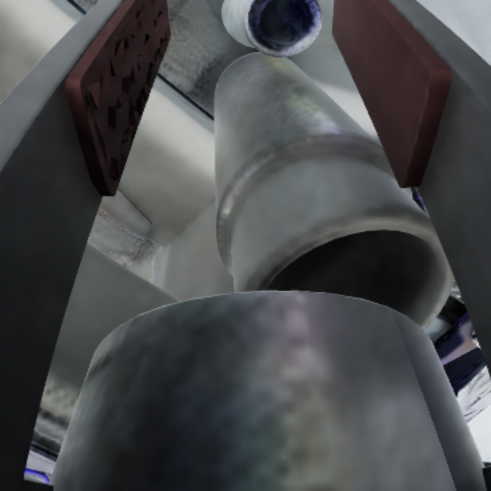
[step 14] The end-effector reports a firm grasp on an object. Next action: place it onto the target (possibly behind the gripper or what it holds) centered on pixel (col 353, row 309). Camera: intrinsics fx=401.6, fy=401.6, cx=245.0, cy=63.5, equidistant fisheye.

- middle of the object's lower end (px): (264, 398)
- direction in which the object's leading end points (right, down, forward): [0.00, -0.22, 0.97]
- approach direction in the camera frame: [-0.08, -0.18, 0.98]
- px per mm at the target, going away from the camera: 2.7
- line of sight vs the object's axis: 61°
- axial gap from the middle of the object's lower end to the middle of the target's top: 21.3 mm
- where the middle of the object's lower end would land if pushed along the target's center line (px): (254, 322)
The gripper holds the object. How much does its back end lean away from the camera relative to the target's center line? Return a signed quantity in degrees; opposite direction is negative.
+1
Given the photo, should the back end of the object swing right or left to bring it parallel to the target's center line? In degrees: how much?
right, 5°
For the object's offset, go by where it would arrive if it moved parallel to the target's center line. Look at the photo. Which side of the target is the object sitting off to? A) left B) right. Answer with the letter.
A
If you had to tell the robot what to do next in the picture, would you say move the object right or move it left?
I'd say move it right.
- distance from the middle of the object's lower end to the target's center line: 23.0 mm
